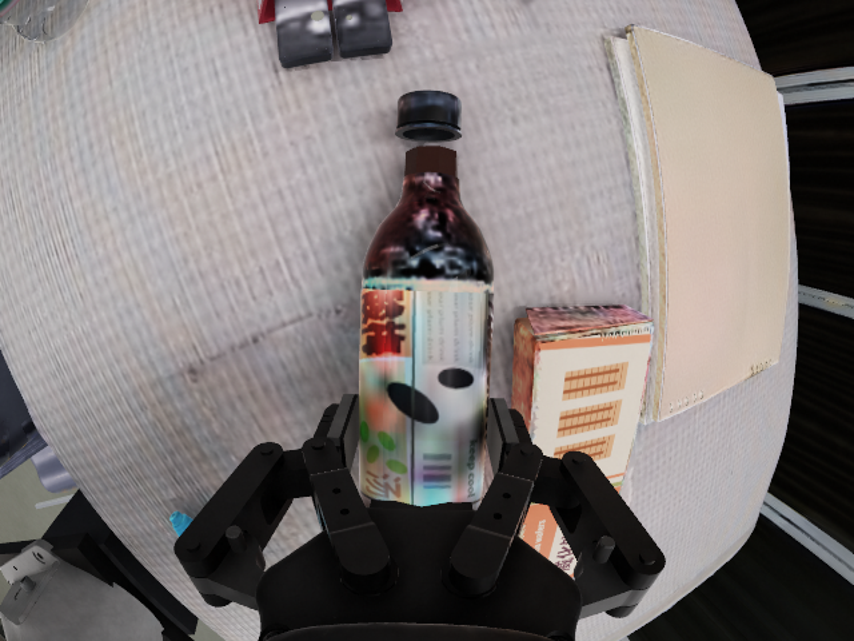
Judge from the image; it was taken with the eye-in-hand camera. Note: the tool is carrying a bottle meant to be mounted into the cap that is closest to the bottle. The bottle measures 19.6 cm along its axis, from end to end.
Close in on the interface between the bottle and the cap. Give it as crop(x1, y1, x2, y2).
crop(340, 60, 610, 330)
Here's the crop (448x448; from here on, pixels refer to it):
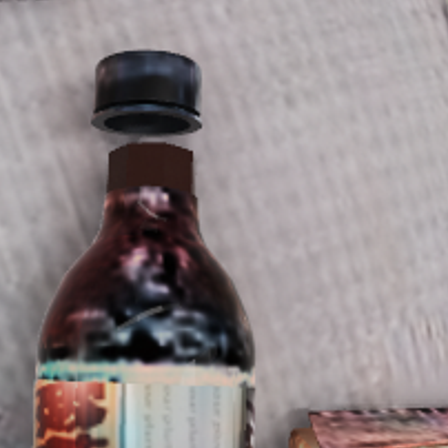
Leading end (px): (153, 156)
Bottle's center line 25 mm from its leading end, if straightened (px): (150, 242)

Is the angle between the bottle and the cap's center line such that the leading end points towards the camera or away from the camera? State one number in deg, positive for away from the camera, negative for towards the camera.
8.1
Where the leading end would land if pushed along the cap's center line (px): (154, 127)
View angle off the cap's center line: 75.7°

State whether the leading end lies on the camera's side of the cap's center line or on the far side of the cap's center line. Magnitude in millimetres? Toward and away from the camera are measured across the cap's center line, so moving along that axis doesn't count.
Unclear from this view: somewhere between 6.0 mm to the camera's side and 5.0 mm to the far side. I'd look again from closer, or from another side.
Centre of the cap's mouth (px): (146, 124)
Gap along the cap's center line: 8.8 mm

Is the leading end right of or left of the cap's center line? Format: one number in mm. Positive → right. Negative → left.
2.1
